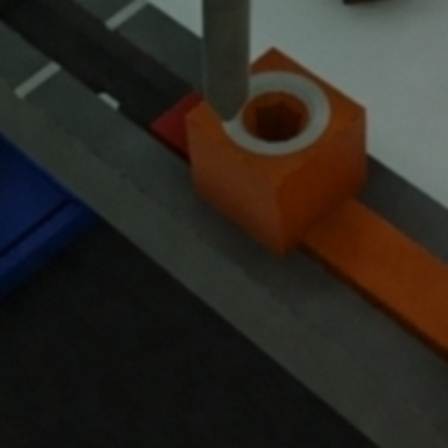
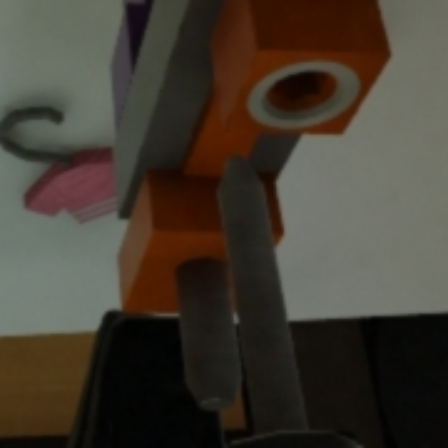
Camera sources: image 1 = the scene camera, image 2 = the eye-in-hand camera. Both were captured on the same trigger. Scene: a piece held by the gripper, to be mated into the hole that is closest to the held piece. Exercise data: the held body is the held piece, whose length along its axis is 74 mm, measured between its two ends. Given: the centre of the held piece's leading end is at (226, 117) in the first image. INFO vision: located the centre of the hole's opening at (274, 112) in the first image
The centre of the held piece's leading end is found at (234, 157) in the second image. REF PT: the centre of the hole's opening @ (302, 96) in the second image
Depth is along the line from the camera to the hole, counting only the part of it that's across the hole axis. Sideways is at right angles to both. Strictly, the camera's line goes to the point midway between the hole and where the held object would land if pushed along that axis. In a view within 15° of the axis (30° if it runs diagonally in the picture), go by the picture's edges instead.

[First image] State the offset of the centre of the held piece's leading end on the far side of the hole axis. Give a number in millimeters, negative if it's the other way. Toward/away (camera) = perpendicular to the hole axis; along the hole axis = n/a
-8.1

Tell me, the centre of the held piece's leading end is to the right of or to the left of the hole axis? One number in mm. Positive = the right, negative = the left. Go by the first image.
-6.5

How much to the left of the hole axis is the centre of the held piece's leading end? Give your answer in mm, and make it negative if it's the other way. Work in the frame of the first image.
6.5

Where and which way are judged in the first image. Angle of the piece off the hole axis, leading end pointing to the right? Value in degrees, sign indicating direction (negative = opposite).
-4

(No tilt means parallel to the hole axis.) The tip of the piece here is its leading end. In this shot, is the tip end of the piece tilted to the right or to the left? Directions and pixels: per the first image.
It's tilted to the left.
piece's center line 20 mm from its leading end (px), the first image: (226, 13)
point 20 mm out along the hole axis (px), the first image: (267, 12)
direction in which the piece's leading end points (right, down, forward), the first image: [0.07, 0.67, 0.74]
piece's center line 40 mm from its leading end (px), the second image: (284, 447)
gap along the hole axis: 9.4 mm
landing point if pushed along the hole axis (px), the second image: (226, 102)
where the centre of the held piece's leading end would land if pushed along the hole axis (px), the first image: (231, 161)

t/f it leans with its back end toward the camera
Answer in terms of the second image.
false
